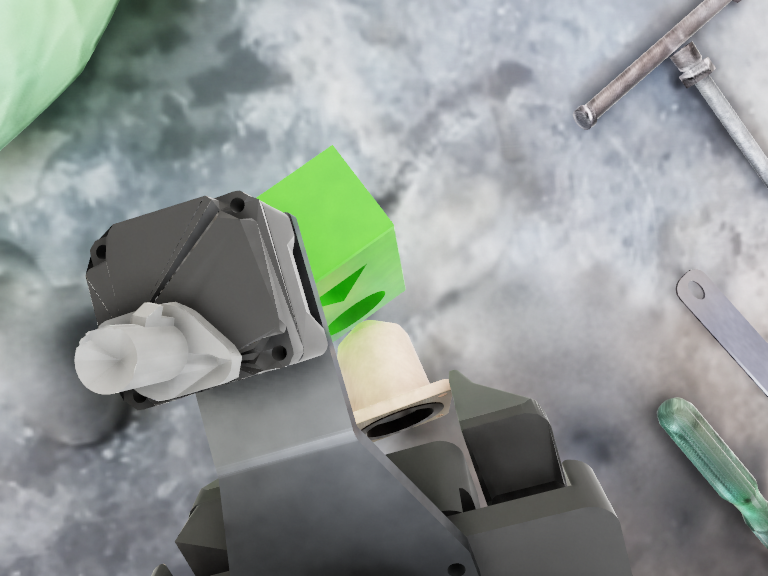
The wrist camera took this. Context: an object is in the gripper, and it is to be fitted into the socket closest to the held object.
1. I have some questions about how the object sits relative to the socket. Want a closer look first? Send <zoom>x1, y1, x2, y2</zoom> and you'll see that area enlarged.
<zoom>280, 250, 500, 470</zoom>
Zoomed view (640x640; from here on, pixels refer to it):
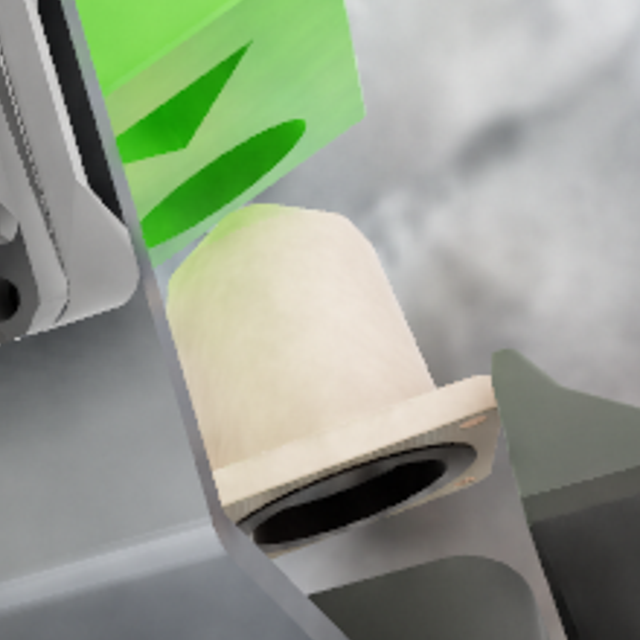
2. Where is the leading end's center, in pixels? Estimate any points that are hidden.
(246, 219)
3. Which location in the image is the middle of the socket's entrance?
(217, 186)
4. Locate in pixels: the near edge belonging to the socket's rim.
(203, 167)
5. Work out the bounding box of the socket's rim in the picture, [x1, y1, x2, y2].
[126, 119, 306, 251]
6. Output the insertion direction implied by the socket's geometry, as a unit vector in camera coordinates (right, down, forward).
[-0.58, -0.79, 0.21]
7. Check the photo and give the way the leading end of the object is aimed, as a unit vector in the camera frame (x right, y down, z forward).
[-0.33, -0.84, 0.42]
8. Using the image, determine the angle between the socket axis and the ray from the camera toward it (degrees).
78
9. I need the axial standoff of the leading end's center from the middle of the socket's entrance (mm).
8
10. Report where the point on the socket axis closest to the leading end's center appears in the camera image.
(249, 230)
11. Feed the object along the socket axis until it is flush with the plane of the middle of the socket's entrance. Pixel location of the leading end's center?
(213, 173)
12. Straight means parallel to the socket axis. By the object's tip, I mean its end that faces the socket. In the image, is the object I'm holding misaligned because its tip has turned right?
Yes
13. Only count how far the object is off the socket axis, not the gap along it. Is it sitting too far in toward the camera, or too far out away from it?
Too far in toward the camera
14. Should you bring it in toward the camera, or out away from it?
Out away from it
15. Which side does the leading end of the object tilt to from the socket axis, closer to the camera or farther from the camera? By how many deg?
13° farther
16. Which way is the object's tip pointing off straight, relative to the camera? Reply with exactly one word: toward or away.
away
